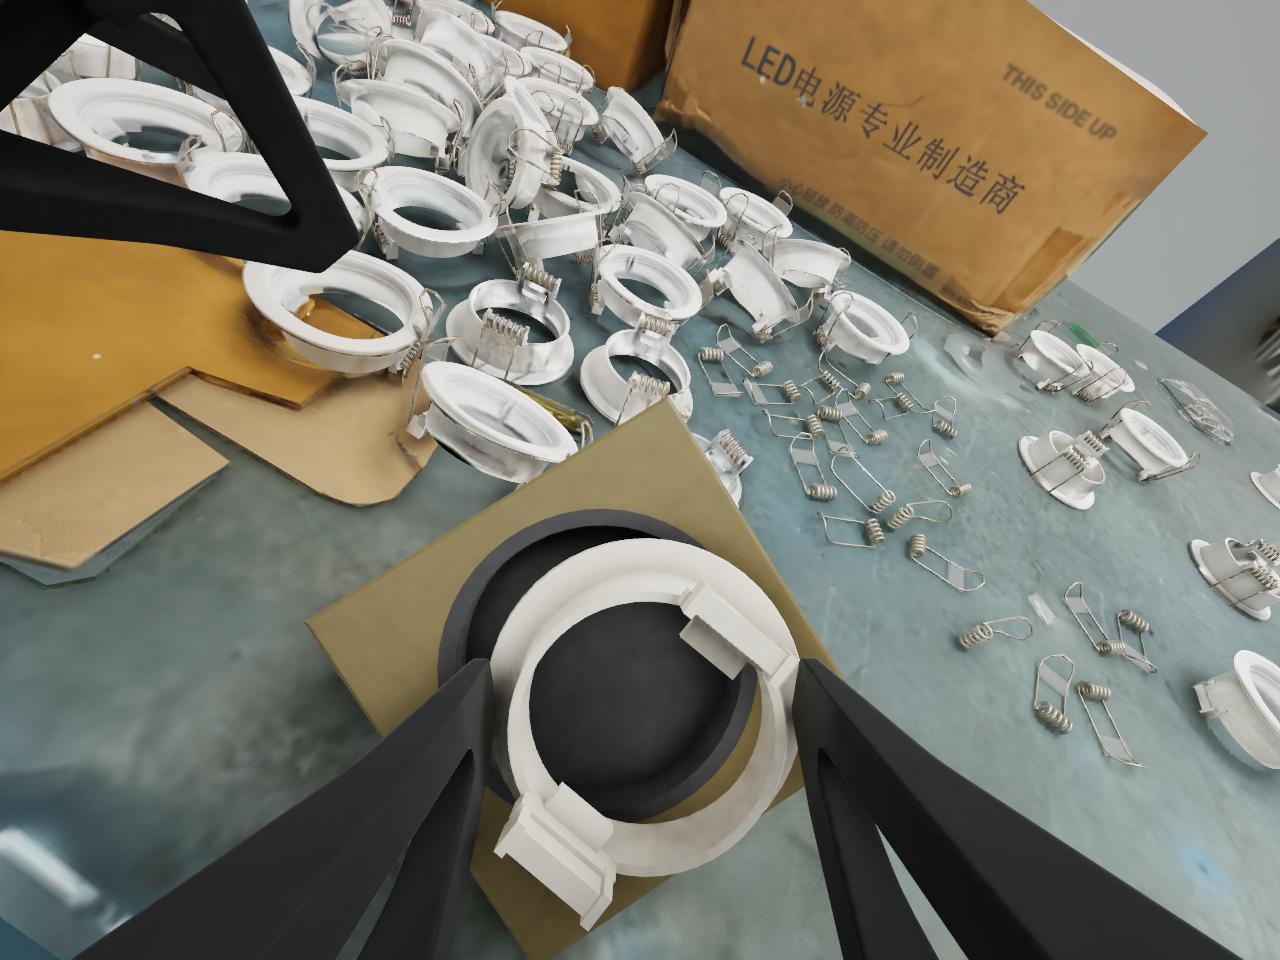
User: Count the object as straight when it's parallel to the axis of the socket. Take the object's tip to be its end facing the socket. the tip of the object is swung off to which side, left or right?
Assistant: right

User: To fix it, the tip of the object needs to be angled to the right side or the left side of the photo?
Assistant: It needs to be angled to the left side.

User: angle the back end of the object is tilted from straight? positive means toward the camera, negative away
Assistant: +4°

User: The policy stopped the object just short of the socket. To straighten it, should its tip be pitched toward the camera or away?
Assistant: Its tip should be pitched toward the camera.

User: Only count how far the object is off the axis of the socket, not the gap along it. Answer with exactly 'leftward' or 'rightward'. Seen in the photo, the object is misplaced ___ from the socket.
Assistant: rightward

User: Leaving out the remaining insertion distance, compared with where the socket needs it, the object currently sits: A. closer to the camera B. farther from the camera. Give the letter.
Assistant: B
